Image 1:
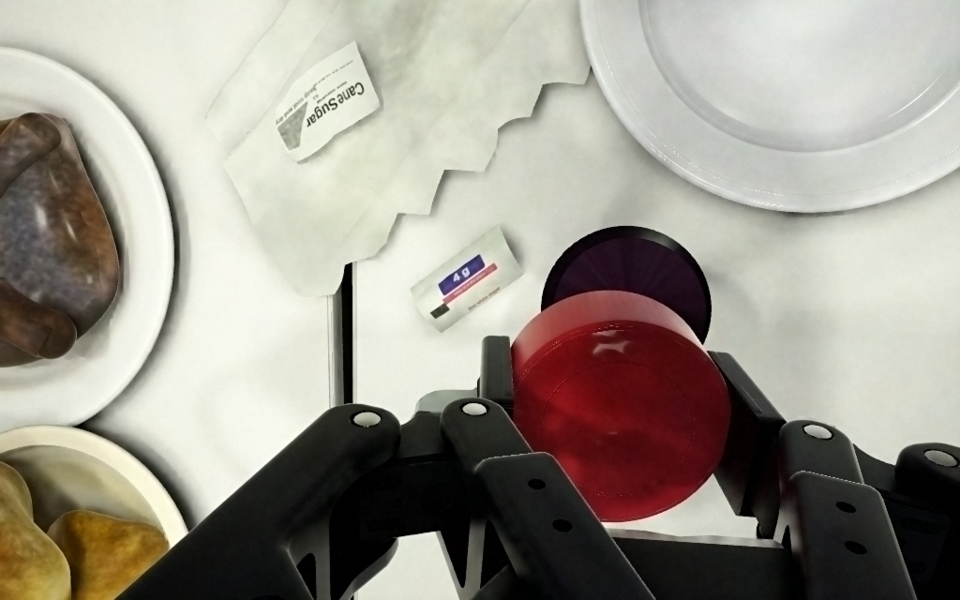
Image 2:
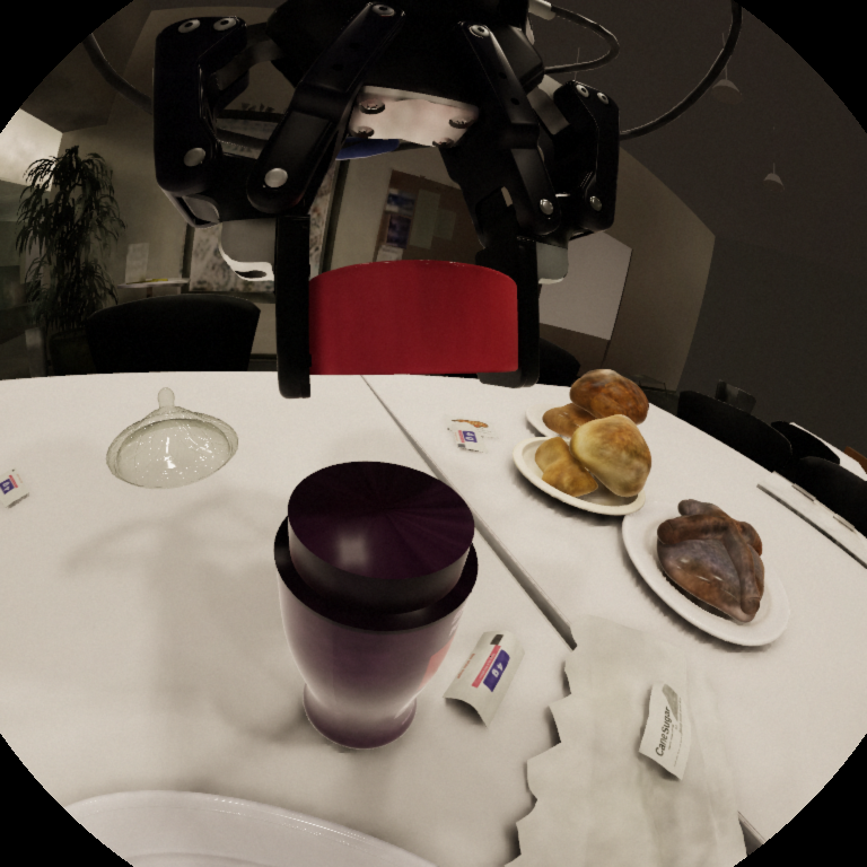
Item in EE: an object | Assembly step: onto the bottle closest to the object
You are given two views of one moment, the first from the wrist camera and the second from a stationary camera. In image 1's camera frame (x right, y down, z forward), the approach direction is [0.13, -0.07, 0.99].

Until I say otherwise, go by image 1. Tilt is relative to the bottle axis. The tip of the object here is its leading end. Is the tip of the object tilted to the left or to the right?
The tip is tilted to the left.
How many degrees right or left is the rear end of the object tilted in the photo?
5° right.
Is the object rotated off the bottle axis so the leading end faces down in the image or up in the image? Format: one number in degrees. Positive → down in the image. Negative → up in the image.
-15
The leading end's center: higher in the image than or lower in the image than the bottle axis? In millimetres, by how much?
Lower, 15.6 mm
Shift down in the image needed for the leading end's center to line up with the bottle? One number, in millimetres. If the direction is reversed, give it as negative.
-15.6
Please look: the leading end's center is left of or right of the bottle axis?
Left
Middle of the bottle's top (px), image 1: (628, 313)
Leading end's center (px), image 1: (603, 386)
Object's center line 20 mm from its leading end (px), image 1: (615, 429)
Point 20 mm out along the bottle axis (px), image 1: (635, 319)
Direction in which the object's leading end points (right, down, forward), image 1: [0.04, -0.33, 0.94]
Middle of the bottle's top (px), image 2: (382, 508)
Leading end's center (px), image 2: (410, 369)
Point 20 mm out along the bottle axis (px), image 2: (394, 427)
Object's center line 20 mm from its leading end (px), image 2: (410, 285)
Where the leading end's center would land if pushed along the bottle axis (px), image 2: (394, 470)
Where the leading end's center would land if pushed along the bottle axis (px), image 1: (598, 367)
